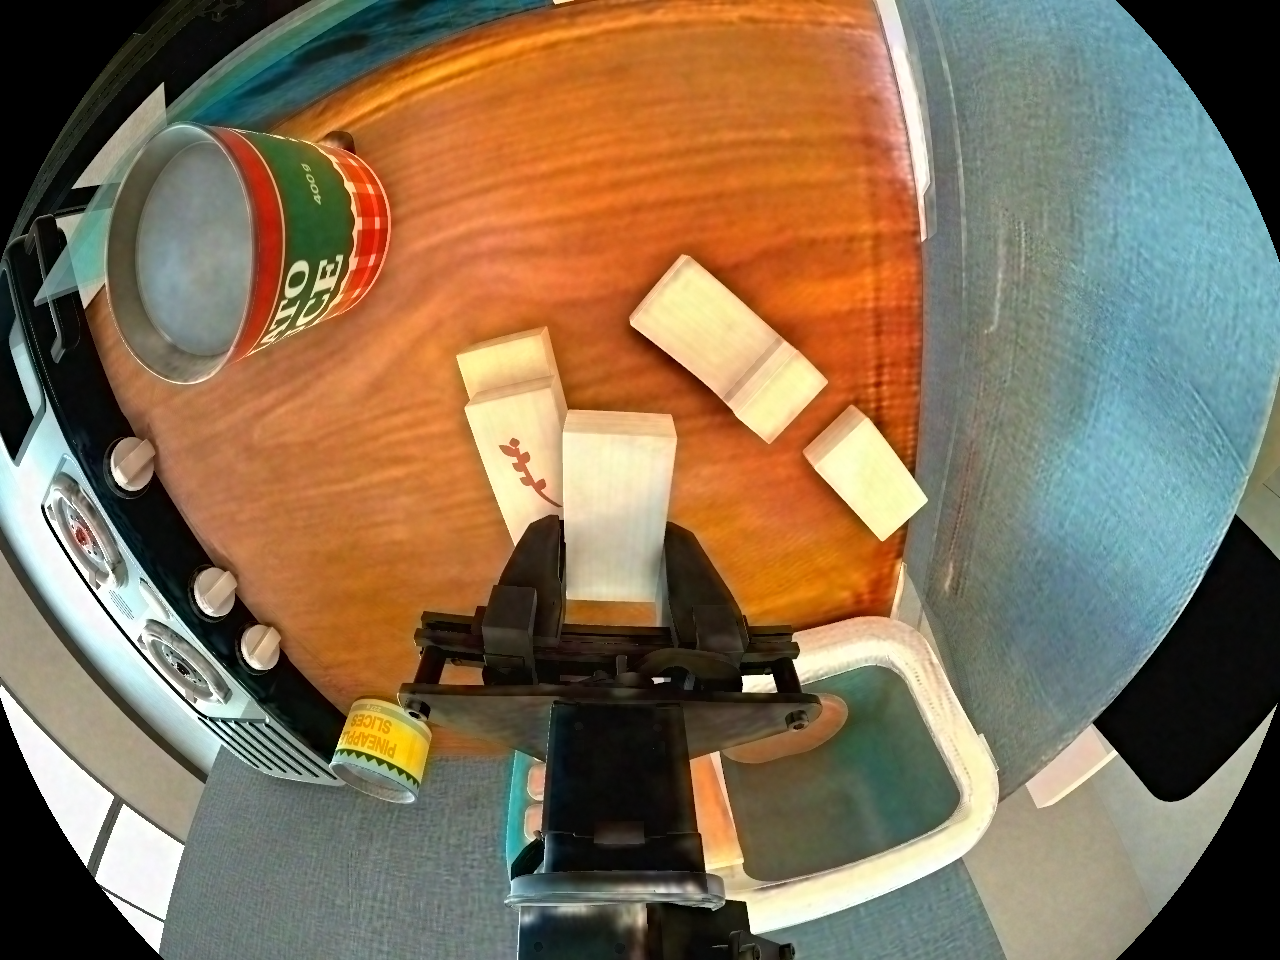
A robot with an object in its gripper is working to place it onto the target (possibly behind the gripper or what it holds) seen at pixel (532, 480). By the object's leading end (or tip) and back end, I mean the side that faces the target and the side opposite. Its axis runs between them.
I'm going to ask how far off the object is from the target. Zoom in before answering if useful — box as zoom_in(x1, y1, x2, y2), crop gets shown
zoom_in(390, 220, 910, 740)
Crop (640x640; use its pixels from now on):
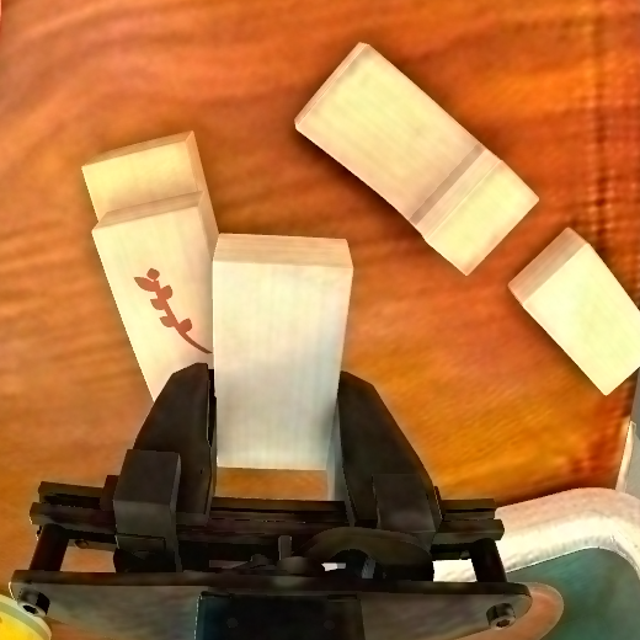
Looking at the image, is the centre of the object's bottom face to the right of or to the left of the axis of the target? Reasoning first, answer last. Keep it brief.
Leading end at (276, 345), target at (174, 320)
Gap along the axis ≈ 11.7 mm
Pushed straight on, it lands at (276, 322)
Its miss has a component of 101.2 px to the right
Scale that way ≈ 3.68 px/mm
Offset = 101.2 / 3.68 = 27.5 mm
So: right
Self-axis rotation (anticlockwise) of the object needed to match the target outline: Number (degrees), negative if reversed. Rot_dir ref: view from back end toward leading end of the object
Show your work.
Across its leading end, its midline runs from (219, 343) to (334, 347)
Matched to the target, that would run from (221, 354) to (333, 336)
So it's rolled about 14° clockwise
So: 14
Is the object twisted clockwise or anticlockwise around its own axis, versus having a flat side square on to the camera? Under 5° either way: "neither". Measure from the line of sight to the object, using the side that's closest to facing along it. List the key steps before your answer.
Across its leading end, its midline runs from (219, 343) to (334, 347)
Square to the camera, that would run from (219, 344) to (334, 345)
So it's rolled about 2° clockwise
So: neither
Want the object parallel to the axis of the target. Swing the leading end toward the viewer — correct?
no
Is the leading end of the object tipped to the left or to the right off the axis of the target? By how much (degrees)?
0°
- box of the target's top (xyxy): [88, 205, 252, 414]
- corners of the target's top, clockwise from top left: (88, 230), (199, 205), (252, 399), (157, 414)
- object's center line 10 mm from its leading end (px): (276, 369)
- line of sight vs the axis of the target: 31°
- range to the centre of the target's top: 15.8 cm
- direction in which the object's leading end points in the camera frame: [-0.04, -0.53, 0.85]
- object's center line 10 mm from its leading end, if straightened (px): (277, 367)
